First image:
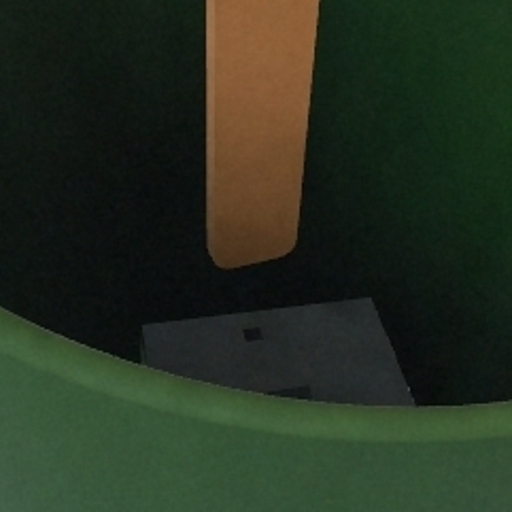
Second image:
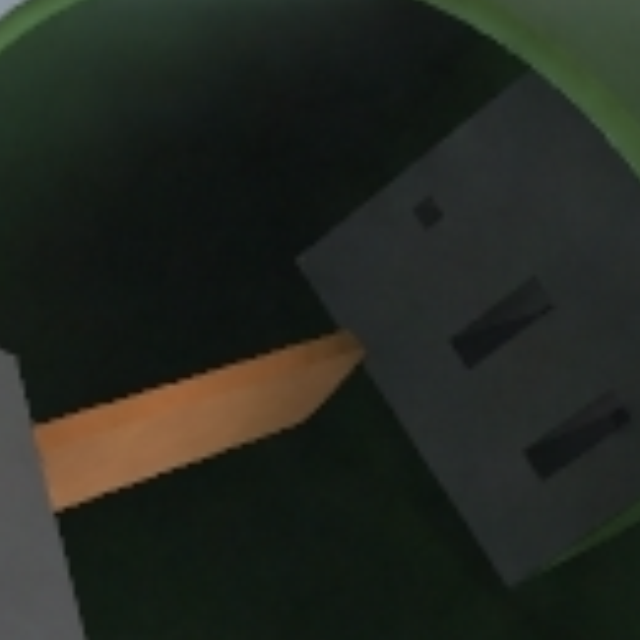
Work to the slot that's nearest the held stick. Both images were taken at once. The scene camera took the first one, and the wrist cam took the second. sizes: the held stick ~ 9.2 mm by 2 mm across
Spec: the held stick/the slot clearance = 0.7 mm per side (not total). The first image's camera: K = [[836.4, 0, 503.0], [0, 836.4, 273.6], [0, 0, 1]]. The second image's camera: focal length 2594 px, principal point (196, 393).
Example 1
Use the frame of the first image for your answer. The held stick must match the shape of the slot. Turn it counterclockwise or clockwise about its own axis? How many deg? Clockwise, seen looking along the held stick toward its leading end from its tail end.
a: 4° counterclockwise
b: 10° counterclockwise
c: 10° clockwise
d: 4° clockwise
c
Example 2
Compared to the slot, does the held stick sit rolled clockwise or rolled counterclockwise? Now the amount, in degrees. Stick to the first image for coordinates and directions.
10° counterclockwise
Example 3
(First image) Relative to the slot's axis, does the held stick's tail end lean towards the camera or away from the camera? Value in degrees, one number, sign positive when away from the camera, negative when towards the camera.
-1
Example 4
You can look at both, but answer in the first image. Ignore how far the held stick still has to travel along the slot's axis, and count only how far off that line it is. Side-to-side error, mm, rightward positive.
-4 mm
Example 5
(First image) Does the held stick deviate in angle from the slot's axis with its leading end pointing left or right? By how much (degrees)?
1° right
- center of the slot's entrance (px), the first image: (271, 401)
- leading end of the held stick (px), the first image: (252, 256)
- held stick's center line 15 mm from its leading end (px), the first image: (257, 146)
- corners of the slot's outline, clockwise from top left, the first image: (227, 398), (308, 385), (314, 404), (232, 418)
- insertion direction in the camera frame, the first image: [-0.25, 0.72, 0.65]
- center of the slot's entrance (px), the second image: (501, 323)
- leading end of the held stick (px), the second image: (331, 374)
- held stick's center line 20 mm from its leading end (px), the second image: (202, 417)
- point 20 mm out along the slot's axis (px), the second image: (399, 355)
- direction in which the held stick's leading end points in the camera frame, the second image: [0.53, -0.17, 0.83]
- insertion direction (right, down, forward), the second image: [0.52, -0.15, 0.84]
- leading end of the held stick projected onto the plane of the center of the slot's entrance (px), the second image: (464, 332)
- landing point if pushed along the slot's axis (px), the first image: (242, 398)
